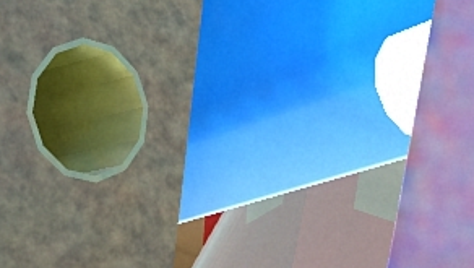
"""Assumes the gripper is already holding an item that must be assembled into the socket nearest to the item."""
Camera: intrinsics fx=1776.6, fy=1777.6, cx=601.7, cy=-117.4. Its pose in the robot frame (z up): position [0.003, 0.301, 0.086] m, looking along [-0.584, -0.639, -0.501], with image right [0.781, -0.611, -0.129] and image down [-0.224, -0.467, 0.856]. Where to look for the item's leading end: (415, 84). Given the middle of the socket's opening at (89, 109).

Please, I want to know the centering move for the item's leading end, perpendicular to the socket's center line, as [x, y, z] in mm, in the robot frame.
[0.0, 5.3, 0.0]

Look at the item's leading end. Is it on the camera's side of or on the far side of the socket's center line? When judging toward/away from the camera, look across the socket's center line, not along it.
Far side

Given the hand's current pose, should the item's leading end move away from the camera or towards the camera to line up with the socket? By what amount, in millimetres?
4.4 mm towards

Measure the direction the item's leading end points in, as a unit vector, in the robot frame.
[-0.99, -0.05, 0.09]

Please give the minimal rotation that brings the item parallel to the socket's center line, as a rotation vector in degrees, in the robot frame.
[0, -5, -3]

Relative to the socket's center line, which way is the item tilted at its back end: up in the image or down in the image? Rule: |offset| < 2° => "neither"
Up

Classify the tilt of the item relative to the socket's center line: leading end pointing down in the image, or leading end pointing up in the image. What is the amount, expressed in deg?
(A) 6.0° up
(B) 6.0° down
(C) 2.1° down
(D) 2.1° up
B

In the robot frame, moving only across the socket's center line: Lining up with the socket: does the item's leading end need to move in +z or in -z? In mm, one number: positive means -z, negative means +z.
0.0

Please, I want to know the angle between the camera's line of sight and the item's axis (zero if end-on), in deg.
47.8

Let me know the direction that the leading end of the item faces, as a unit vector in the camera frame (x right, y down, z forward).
[-0.76, 0.32, 0.56]

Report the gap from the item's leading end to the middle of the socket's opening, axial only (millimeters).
23.3

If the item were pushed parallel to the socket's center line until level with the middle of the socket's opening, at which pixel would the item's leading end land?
(154, 141)

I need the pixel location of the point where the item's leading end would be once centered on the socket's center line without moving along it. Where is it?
(350, 45)
